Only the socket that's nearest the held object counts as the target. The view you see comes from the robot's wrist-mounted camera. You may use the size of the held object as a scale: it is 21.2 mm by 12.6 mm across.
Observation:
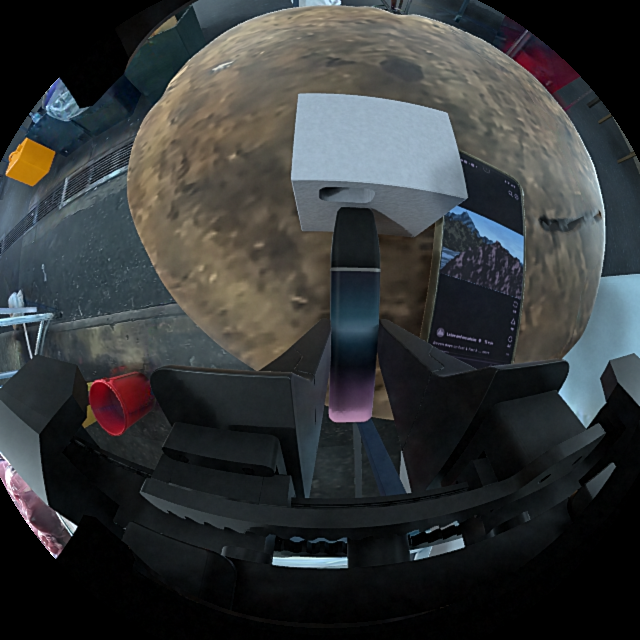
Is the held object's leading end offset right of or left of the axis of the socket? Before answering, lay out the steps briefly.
Leading end at [354, 208], socket at [346, 195]
Gap along the axis ≈ 0.8 mm
Pushed straight in, it lands at [354, 207]
Its miss has a component of 8.2 px right
Scale that way ≈ 2.41 px/mm
Offset = 8.2 / 2.41 = 3.4 mm
So: right
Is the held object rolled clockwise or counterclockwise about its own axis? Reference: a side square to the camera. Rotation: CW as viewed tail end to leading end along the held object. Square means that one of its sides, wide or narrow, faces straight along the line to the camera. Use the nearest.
clockwise
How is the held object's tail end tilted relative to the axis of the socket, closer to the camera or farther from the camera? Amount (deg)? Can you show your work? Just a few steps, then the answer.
If it were straight, the held object would be seen about 66° from end-on
It's seen about 74° from end-on
Its tail end leans 74 - 66 = 8° farther from the camera, so its leading end points closer to the camera
So: farther, 8°
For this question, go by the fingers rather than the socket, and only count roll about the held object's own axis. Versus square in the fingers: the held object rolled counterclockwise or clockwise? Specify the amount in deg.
clockwise, 1°
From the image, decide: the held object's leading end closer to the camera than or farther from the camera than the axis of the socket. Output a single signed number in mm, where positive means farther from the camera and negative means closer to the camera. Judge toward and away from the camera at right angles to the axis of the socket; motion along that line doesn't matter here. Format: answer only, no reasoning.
12.0
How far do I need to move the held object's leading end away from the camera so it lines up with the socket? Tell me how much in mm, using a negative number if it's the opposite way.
-12.0
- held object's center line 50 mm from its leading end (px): [354, 321]
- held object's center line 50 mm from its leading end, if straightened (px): [354, 323]
